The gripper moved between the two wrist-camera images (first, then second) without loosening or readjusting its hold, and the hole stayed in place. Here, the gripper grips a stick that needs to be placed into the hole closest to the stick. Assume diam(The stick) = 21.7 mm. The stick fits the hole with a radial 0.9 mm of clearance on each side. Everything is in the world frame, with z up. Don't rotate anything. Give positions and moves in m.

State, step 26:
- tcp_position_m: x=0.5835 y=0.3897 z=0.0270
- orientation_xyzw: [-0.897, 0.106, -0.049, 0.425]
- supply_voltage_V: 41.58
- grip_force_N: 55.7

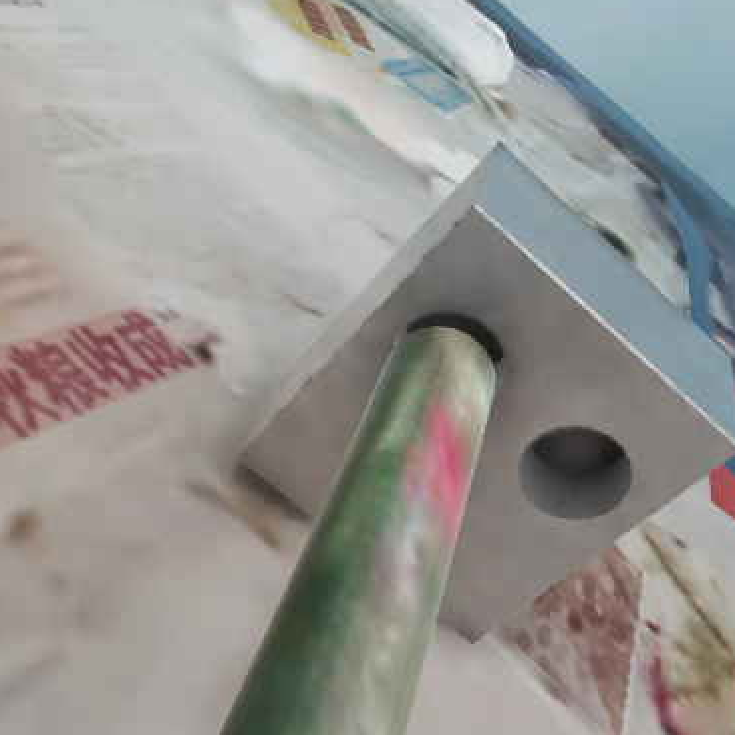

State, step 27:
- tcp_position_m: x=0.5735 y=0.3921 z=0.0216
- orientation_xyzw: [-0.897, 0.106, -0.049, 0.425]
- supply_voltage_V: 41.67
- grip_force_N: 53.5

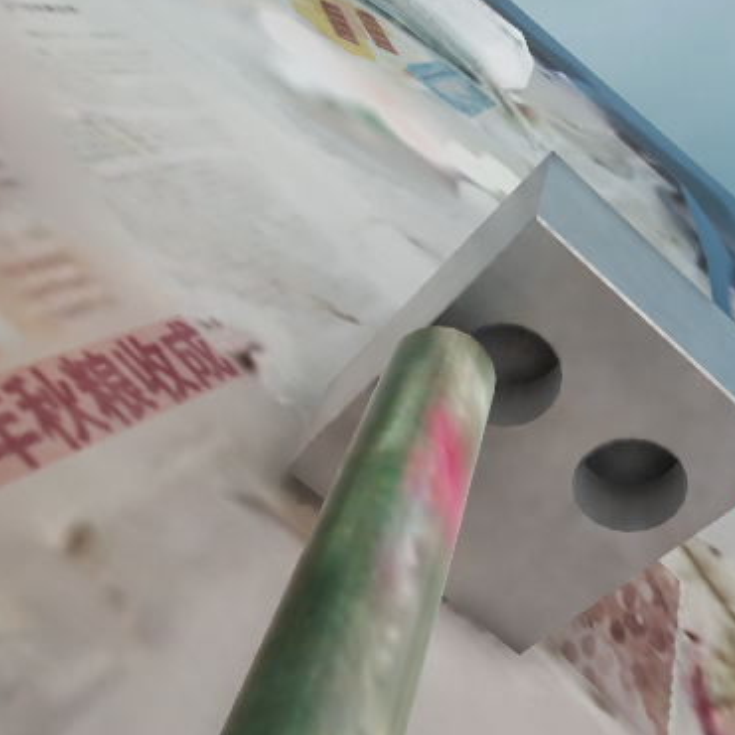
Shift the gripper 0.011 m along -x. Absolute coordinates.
x=0.5625 y=0.3921 z=0.0216
